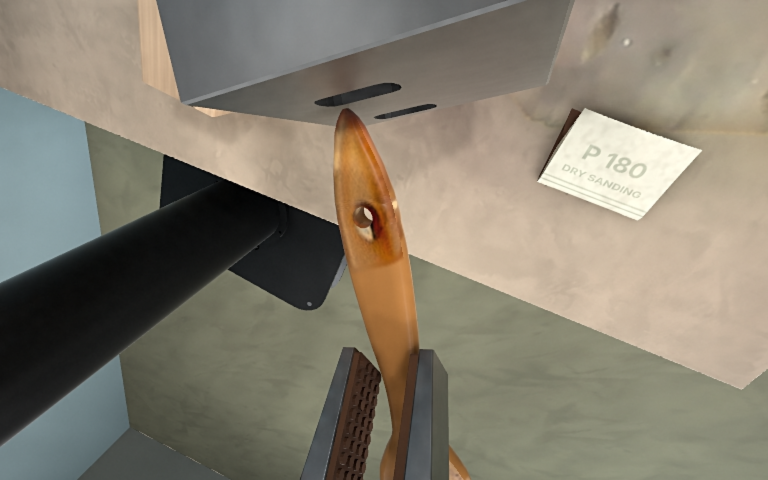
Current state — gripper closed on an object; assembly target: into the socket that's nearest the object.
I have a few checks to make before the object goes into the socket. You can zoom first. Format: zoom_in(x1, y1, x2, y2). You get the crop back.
zoom_in(220, 10, 520, 310)
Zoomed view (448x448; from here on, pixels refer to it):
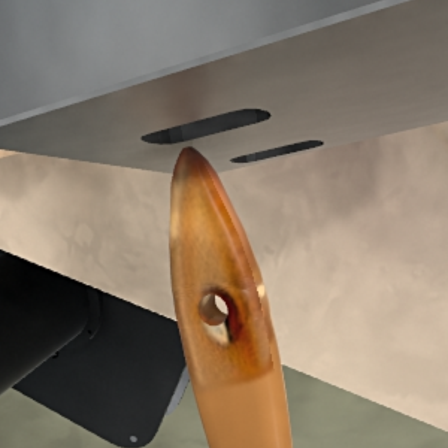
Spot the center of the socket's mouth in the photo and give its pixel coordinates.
[205, 127]
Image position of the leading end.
[187, 147]
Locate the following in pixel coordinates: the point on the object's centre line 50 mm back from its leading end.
[238, 385]
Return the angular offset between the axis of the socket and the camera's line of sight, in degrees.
78°
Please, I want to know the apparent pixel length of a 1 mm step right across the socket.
5.5
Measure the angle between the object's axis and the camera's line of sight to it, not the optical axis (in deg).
84°
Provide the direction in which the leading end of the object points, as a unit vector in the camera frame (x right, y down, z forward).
[-0.19, -0.95, -0.24]
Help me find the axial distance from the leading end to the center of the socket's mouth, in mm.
1 mm
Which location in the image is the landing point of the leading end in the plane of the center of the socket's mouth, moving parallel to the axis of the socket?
[186, 140]
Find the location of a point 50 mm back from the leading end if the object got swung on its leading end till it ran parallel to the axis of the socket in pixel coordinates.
[230, 391]
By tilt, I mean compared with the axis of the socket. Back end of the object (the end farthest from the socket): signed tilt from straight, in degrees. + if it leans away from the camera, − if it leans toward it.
5°
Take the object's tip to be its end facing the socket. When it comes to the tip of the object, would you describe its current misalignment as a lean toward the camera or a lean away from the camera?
Toward
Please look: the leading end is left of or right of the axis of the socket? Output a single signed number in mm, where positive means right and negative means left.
-4
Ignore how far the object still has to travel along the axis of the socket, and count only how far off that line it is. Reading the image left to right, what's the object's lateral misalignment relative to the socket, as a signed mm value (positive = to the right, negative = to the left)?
-4 mm
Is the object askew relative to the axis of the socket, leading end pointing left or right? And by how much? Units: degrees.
Left, 2°
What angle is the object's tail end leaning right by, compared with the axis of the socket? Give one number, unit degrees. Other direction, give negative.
2
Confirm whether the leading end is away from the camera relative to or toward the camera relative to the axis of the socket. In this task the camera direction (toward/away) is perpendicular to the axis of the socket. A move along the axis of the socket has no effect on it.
Away
